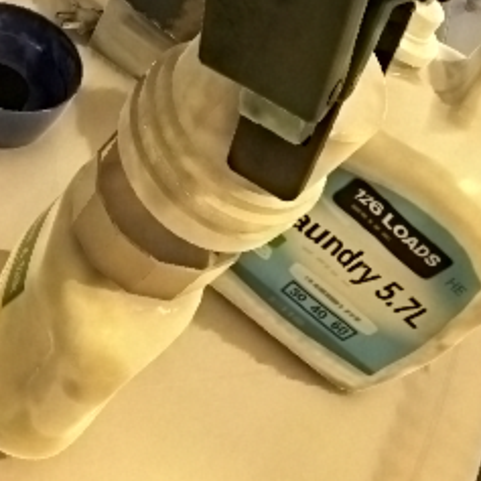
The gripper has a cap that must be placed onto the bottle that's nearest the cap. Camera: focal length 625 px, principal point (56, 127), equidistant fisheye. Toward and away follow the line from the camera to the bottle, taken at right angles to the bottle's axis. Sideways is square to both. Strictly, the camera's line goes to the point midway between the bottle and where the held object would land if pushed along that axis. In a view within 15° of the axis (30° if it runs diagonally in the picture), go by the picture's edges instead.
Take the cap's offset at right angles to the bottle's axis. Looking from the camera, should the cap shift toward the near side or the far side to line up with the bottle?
Near side
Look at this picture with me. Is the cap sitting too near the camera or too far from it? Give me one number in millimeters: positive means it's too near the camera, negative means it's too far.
-10.8 mm
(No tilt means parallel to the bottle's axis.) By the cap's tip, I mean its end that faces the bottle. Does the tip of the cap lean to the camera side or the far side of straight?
It leans to the far side, by 4.1°.
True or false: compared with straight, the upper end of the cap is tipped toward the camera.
True
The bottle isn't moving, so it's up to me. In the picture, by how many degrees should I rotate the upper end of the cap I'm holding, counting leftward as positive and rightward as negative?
3.3°
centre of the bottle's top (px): (179, 191)
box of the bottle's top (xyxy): [96, 120, 253, 272]
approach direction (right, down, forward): [-0.31, 0.59, 0.75]
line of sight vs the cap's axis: 43.6°
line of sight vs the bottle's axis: 43.3°
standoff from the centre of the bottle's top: 13.1 mm
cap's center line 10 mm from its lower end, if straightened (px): (225, 140)
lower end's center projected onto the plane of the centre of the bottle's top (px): (194, 176)
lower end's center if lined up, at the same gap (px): (196, 171)
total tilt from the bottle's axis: 5.3°
